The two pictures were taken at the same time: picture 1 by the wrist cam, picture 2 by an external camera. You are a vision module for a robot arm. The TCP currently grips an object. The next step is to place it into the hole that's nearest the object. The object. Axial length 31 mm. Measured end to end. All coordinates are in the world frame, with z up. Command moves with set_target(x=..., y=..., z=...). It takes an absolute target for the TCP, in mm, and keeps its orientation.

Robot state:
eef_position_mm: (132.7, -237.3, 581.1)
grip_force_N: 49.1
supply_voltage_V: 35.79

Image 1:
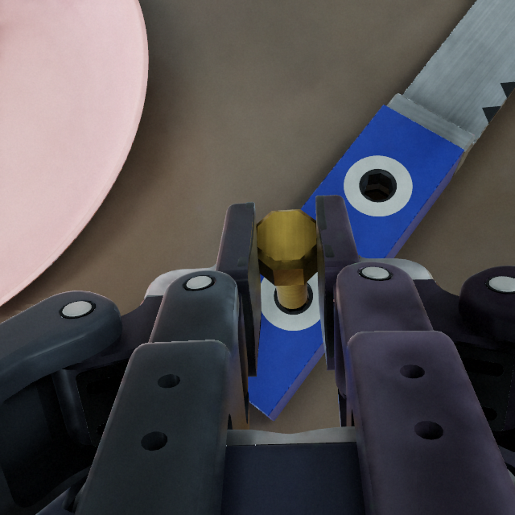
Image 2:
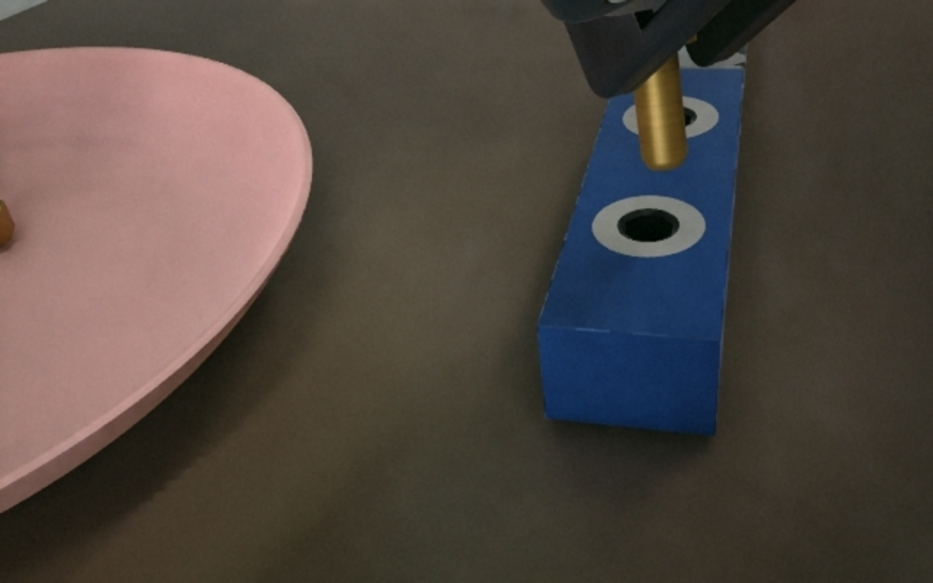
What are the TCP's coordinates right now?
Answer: (132.7, -237.3, 581.1)
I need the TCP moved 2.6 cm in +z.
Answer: set_target(x=132.7, y=-237.3, z=607.1)
